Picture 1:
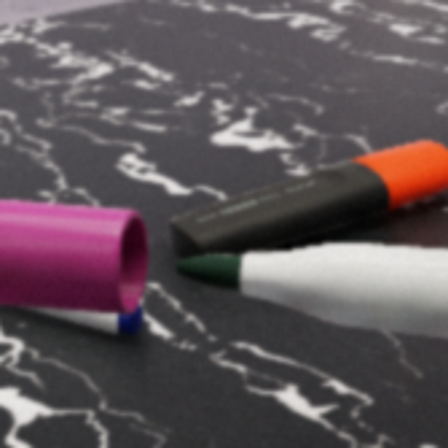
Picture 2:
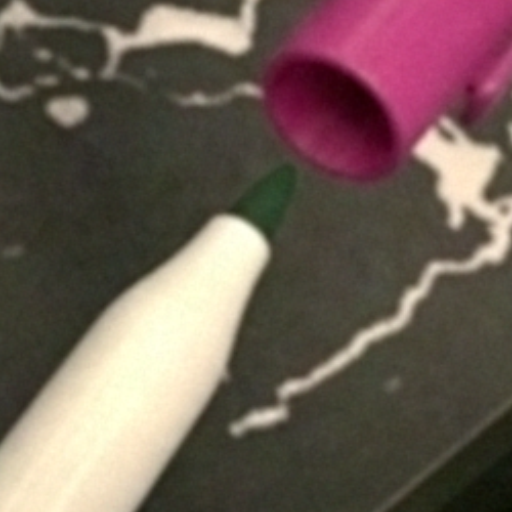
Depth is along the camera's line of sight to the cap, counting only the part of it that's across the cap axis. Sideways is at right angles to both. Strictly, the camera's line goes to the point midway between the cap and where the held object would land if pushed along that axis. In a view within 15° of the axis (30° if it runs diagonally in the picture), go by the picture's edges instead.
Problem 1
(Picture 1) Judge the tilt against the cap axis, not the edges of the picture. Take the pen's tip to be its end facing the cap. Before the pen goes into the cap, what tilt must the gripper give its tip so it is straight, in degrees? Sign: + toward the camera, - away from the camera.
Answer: -4.1°
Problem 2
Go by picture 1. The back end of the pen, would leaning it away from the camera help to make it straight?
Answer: No
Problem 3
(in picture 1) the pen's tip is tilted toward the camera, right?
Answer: yes
